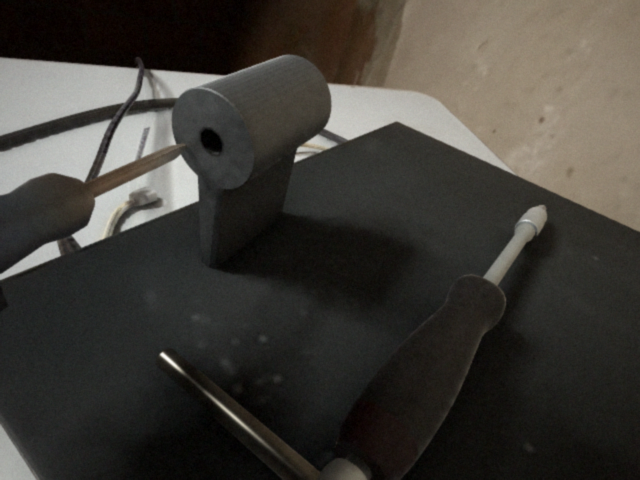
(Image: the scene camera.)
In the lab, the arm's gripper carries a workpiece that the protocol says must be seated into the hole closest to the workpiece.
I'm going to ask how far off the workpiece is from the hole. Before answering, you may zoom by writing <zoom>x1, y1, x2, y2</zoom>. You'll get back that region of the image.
<zoom>90, 40, 250, 200</zoom>
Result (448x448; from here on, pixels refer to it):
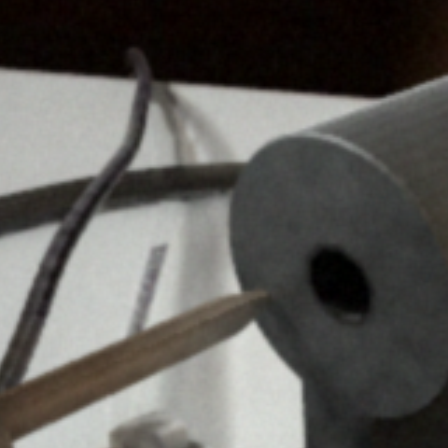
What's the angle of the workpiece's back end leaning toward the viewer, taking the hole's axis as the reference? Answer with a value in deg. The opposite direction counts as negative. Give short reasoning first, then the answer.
Leading end at (267, 297)
30 mm back along its center line: (38, 405)
If it were straight, that would be at (28, 415)
The difference has a component of 12.8 px toward the viewer
At about 5.78 px/mm, that's 12.8 / 5.78 = 2.2 mm
Its back end leans asin(2.2 / 30) = 4° that way, so its leading end points away from the viewer
So: +4
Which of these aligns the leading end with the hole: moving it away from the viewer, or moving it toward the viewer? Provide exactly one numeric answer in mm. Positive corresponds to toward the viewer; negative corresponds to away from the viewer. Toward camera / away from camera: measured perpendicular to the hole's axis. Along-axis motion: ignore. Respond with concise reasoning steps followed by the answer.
Leading end at (267, 297), hole at (339, 285)
Gap along the axis ≈ 0.1 mm
Pushed straight in, it lands at (268, 296)
Its miss has a component of 68.1 px away from the viewer
Scale that way ≈ 6.34 px/mm
Offset = 68.1 / 6.34 = 10.7 mm
So: +10.7
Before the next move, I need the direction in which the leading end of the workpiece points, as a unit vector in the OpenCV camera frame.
[0.42, -0.48, 0.77]
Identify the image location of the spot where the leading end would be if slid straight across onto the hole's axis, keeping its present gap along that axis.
(338, 286)
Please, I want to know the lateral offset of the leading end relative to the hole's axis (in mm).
11.0
